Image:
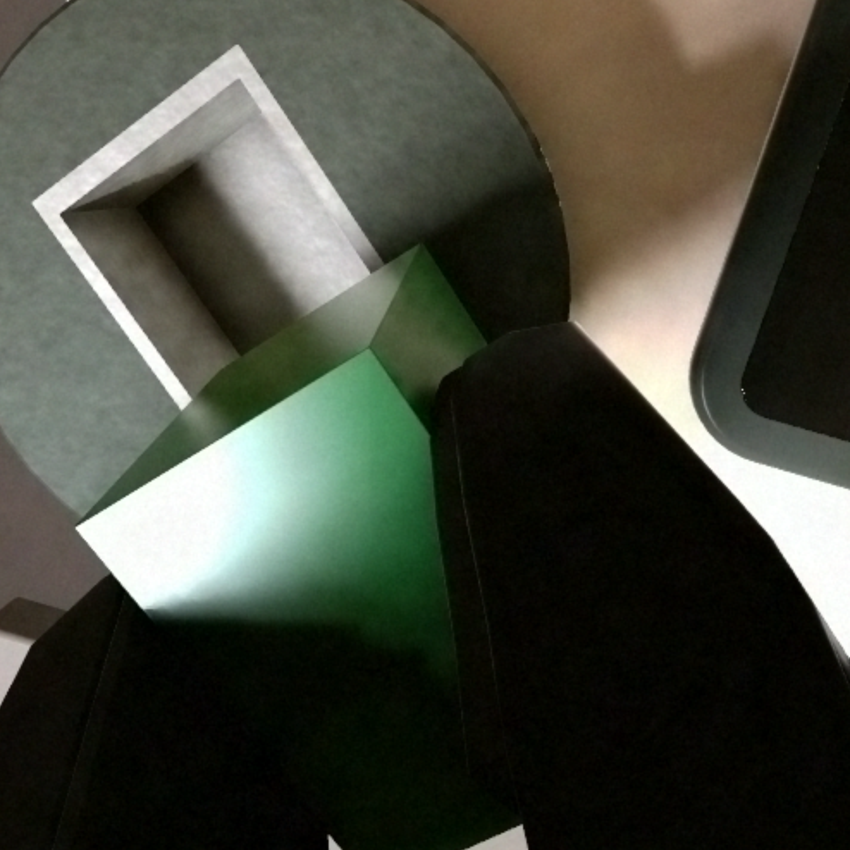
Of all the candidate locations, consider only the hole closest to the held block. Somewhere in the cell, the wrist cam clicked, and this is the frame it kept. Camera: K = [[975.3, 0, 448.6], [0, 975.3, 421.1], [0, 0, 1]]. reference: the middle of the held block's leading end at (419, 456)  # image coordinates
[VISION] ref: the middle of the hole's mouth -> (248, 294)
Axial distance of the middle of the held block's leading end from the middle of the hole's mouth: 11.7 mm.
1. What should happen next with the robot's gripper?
Tilt the held block's tail end 6 deg toward the top of the picture, pivoting on its leading end. Shift the held block 21.8 mm left and 15.7 mm toward the top of the picture. Then guide it straight in.

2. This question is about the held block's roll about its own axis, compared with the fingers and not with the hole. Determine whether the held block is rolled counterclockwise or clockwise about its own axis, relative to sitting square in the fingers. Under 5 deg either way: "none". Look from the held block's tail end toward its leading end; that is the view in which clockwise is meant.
none
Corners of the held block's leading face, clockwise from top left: (219, 370), (422, 241), (613, 539), (417, 639)
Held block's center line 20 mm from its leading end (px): (398, 544)
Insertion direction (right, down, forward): [0.10, -0.25, 0.96]
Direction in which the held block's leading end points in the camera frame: [0.07, -0.36, 0.93]
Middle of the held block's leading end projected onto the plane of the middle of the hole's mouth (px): (432, 428)
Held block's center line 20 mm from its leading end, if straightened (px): (390, 520)
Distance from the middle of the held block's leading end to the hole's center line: 26.9 mm
